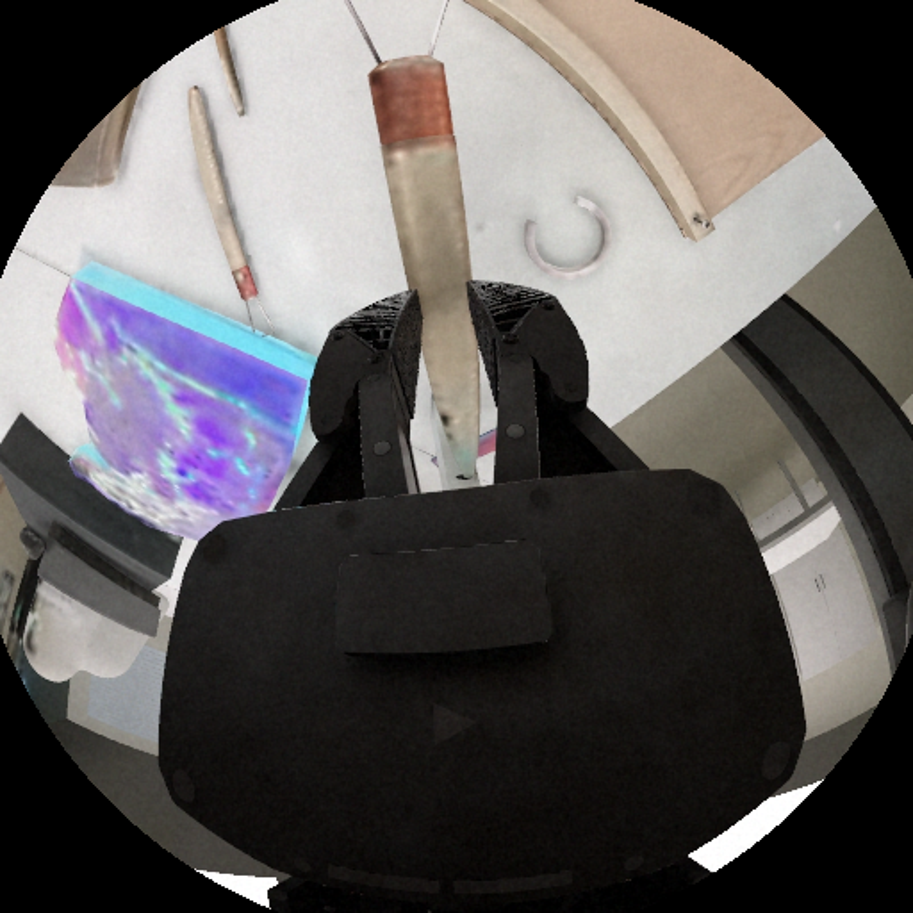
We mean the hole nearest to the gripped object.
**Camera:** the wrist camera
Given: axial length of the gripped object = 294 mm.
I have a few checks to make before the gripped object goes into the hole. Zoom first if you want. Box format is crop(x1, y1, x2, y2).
crop(390, 400, 570, 580)
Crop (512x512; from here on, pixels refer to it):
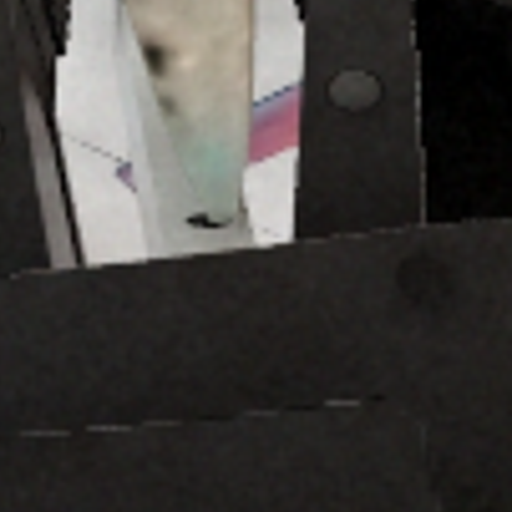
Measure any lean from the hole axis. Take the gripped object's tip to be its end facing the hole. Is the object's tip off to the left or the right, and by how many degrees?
The right, 10°
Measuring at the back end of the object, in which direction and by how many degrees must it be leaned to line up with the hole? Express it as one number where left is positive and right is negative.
-10°
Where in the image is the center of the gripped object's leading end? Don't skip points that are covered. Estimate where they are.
(223, 220)
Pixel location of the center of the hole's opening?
(209, 220)
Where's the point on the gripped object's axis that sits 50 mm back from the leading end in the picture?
(203, 82)
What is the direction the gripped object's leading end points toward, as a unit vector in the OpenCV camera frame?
[0.11, 0.64, 0.76]
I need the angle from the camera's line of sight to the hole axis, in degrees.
37°
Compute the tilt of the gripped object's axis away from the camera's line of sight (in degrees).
37°
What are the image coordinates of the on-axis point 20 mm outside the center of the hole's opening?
(216, 171)
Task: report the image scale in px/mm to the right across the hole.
3.9
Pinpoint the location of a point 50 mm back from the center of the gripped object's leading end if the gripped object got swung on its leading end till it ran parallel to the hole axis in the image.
(245, 81)
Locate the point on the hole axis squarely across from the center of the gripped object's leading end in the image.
(209, 215)
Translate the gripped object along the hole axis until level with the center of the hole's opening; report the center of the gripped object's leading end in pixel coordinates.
(222, 226)
